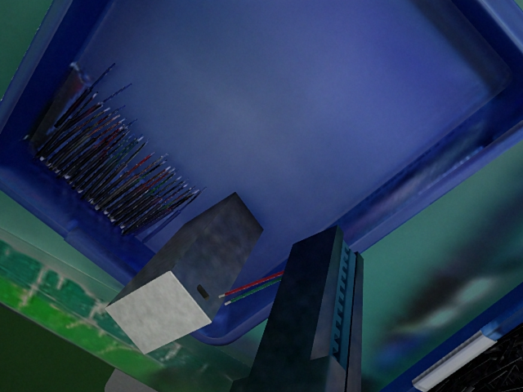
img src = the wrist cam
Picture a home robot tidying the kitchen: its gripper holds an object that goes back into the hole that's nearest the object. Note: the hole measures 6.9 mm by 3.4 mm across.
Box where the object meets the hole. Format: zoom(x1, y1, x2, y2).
zoom(190, 240, 310, 360)
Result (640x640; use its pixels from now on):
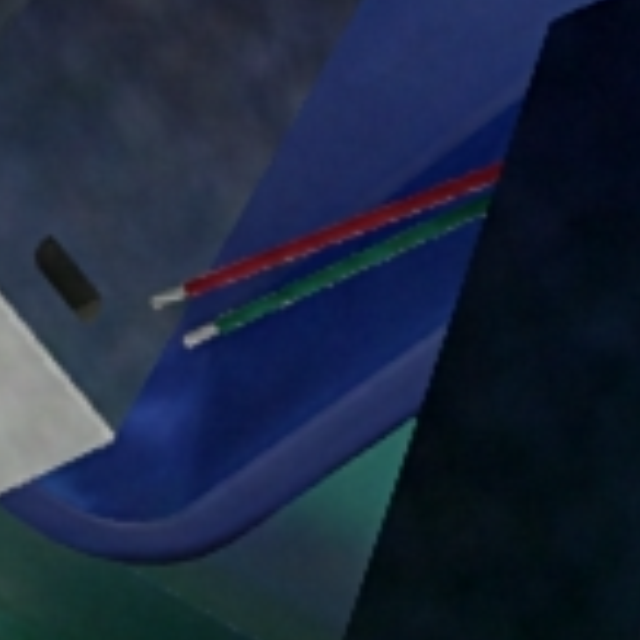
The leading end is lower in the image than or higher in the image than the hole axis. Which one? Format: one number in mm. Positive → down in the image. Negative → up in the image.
6
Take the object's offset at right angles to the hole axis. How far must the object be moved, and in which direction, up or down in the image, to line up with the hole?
6 mm up
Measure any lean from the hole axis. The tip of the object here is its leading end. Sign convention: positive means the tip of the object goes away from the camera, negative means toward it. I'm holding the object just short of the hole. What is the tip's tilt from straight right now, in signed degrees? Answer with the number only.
4.2
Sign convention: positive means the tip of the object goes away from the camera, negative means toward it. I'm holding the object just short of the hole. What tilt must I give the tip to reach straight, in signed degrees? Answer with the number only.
-4.2
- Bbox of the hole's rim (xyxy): [34, 236, 102, 323]
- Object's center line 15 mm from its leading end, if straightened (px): (337, 238)
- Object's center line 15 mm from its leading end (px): (333, 253)
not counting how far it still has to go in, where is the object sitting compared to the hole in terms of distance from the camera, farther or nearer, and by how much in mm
nearer, 2 mm
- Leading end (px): (170, 321)
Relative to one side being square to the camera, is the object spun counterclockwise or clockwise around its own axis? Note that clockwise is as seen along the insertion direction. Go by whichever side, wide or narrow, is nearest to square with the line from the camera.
Counterclockwise
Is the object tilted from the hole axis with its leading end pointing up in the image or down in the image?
Up
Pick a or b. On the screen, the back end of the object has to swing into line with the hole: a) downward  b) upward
b
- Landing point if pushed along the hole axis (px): (86, 362)
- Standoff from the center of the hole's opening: 8 mm
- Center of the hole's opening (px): (68, 280)
